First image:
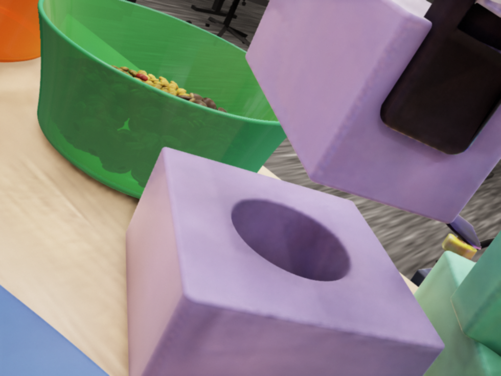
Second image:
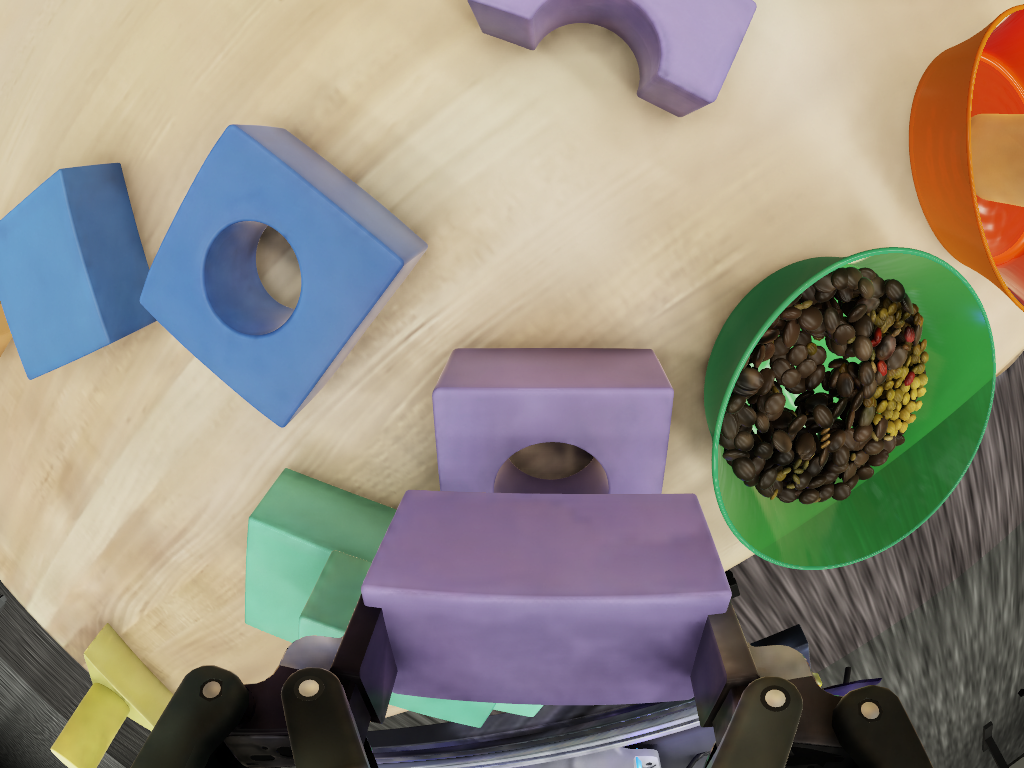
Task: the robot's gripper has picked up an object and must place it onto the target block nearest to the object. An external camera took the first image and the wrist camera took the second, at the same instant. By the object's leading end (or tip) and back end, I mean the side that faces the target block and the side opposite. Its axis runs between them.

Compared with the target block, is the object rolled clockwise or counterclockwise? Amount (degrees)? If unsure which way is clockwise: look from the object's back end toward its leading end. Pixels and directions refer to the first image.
0°

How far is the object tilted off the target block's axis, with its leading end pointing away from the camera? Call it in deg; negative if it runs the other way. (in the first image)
1

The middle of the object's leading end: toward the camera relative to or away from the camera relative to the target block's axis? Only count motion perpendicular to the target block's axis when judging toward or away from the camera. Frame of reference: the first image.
Toward

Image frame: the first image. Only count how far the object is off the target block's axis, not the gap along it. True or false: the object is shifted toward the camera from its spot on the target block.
True
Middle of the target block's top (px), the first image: [291, 236]
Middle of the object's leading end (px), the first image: [332, 129]
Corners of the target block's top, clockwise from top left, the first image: [162, 142], [354, 200], [450, 351], [183, 296]
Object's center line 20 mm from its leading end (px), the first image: [368, 62]
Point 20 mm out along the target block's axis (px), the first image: [321, 181]
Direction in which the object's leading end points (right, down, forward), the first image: [-0.41, 0.81, 0.42]
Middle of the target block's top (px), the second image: [551, 493]
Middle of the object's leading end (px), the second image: [548, 549]
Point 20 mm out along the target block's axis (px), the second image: [551, 529]
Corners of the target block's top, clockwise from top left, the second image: [429, 387], [676, 388], [649, 575], [448, 573]
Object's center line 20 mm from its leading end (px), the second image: [547, 601]
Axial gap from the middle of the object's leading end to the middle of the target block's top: 36 mm
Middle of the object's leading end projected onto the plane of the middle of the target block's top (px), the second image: [548, 479]
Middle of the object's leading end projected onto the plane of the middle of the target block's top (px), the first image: [276, 233]

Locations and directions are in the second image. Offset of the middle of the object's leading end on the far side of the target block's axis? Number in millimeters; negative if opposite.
-5

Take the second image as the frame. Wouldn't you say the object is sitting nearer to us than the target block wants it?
Yes
